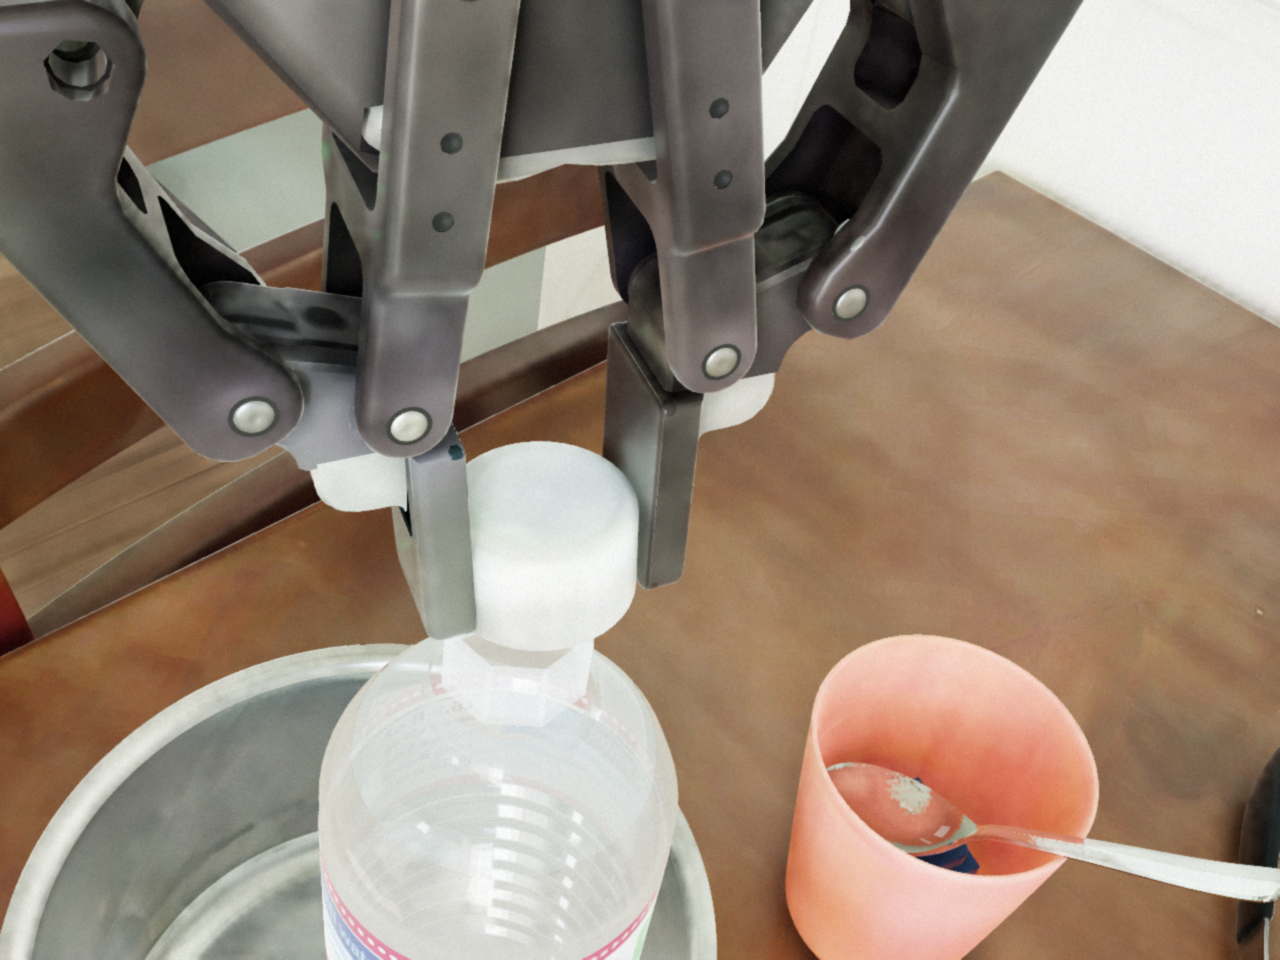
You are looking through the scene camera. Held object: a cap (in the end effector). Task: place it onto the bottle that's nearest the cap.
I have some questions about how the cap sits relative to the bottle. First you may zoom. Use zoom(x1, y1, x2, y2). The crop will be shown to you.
zoom(380, 460, 680, 760)
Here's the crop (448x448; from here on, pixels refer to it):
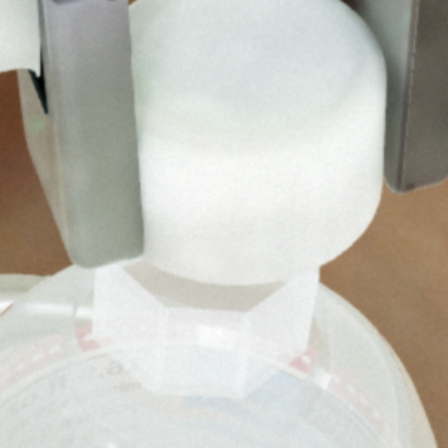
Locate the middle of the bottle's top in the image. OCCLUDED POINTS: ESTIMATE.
[210, 233]
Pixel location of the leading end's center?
[238, 179]
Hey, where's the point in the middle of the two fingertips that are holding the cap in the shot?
[233, 170]
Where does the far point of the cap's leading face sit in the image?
[250, 82]
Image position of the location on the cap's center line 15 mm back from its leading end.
[239, 72]
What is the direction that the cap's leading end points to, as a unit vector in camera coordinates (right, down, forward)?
[-0.05, 0.76, 0.65]
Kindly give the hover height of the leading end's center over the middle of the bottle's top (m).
0.0046 m
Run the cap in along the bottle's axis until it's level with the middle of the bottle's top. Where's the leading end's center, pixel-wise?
[235, 207]
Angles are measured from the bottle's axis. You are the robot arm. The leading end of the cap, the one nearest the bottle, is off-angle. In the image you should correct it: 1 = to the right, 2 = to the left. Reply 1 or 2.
2
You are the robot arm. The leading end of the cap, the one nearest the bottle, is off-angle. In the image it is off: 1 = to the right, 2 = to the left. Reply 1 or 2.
1
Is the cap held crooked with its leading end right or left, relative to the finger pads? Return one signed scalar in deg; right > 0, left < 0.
+0.1
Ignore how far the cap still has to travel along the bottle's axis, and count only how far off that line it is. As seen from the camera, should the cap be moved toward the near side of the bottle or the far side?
near
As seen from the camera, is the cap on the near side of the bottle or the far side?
far
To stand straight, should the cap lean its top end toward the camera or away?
toward
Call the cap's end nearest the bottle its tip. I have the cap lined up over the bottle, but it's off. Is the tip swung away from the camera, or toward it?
Toward the camera.
